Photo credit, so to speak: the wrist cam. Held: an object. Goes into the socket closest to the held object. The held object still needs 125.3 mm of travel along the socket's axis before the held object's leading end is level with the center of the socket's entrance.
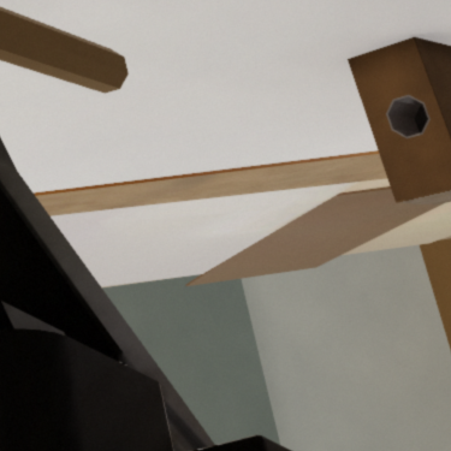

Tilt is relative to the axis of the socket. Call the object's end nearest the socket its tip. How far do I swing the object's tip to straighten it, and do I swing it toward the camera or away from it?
11°, toward the camera
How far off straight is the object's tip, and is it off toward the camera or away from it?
11°, away from the camera
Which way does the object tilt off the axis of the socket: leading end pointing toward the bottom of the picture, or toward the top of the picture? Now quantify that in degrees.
down, 5°
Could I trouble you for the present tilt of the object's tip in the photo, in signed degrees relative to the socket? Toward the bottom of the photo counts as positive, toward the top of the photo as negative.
+5°
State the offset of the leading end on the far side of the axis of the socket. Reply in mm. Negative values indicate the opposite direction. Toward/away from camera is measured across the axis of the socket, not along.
+3.2
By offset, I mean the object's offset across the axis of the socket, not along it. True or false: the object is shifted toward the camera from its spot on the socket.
False
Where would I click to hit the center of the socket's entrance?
[407, 116]
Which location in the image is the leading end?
[107, 71]
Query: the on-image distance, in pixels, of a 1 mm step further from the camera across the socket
3.8
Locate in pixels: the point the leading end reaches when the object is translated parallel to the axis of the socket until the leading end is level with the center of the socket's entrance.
[395, 115]
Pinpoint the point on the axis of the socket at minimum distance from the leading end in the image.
[120, 72]
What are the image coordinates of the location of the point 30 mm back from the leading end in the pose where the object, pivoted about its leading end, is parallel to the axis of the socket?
[8, 55]
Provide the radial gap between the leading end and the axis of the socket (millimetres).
3.2 mm
